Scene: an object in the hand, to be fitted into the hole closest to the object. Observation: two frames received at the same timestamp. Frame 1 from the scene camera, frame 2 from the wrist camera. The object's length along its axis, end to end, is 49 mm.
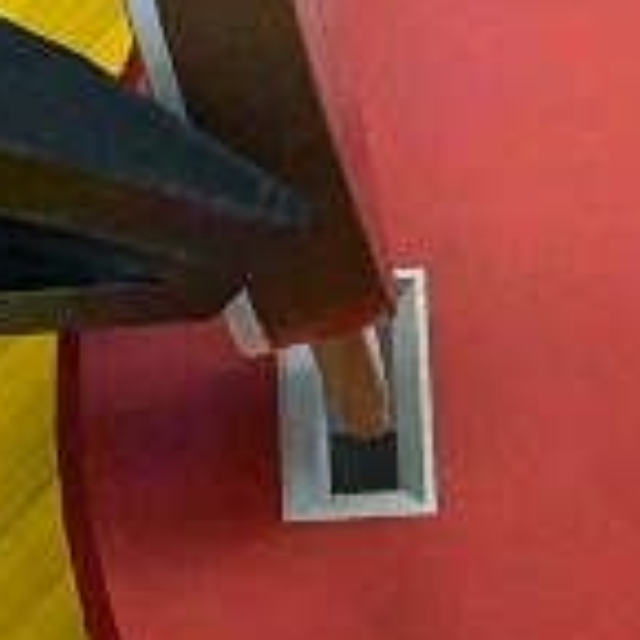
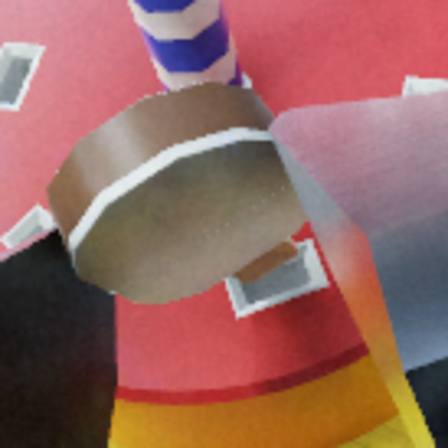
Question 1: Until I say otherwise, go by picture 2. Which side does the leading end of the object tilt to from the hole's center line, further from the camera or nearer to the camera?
further

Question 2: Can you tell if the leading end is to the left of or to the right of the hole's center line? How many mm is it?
right, 1 mm

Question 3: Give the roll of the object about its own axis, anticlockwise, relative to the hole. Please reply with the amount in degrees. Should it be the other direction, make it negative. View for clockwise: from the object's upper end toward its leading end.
8

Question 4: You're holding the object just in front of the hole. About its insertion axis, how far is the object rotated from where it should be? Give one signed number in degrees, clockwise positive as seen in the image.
-8°

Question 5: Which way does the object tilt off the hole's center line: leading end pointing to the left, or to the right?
right

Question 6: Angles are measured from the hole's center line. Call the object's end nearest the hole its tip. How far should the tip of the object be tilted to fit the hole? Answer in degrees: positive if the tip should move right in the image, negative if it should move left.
-12°

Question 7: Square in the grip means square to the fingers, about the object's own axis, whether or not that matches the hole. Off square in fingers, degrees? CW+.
-11°

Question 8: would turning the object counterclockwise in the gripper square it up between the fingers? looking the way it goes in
no
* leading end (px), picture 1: x=362, y=383
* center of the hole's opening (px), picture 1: x=354, y=394
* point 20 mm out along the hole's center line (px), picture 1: x=335, y=244
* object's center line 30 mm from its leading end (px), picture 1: x=245, y=43
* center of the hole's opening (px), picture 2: x=274, y=277
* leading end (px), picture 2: x=274, y=265
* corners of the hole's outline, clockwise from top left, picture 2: x=230, y=274, x=306, y=247, x=319, y=281, x=241, y=309
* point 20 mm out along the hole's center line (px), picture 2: x=253, y=211
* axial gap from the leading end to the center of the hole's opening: 3 mm
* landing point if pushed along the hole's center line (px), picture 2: x=276, y=273
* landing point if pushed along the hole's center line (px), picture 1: x=365, y=403
